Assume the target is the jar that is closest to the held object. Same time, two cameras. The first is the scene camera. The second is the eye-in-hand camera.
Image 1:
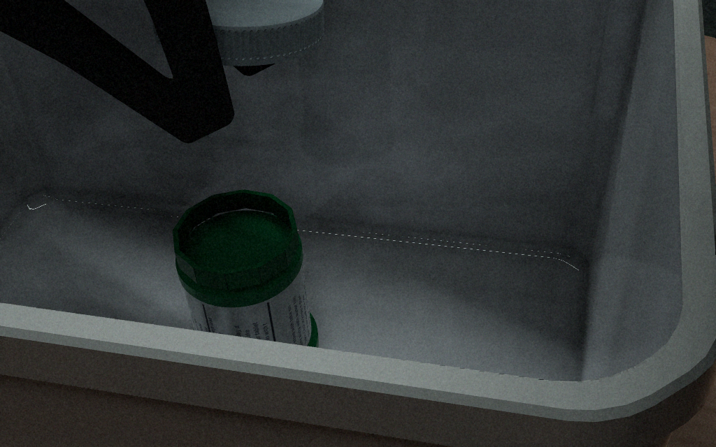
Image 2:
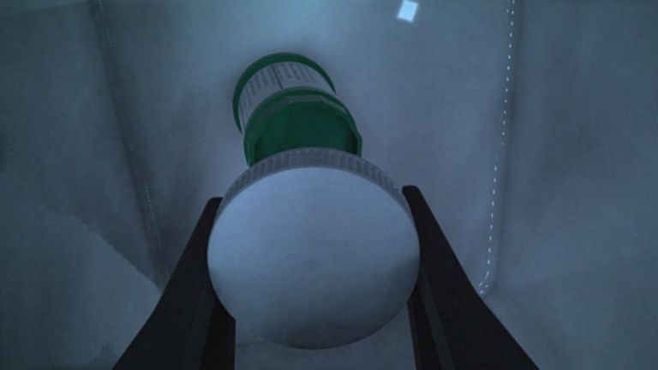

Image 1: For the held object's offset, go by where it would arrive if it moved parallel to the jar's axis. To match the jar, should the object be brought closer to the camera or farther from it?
Closer

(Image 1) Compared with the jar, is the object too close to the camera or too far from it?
Too far

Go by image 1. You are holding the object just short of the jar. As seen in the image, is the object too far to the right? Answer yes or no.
Yes

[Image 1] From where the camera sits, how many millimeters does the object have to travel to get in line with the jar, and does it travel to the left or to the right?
10 mm, to the left

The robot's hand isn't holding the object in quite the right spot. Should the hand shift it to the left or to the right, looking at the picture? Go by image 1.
It should shift it to the left.

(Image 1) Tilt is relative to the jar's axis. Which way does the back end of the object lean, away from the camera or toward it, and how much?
Away from the camera, 8 degrees.

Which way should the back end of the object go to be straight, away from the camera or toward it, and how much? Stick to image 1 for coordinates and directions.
Toward the camera, 8 degrees.

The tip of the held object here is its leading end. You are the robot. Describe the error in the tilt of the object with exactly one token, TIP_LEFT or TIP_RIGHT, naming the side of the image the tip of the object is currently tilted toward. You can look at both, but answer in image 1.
TIP_LEFT
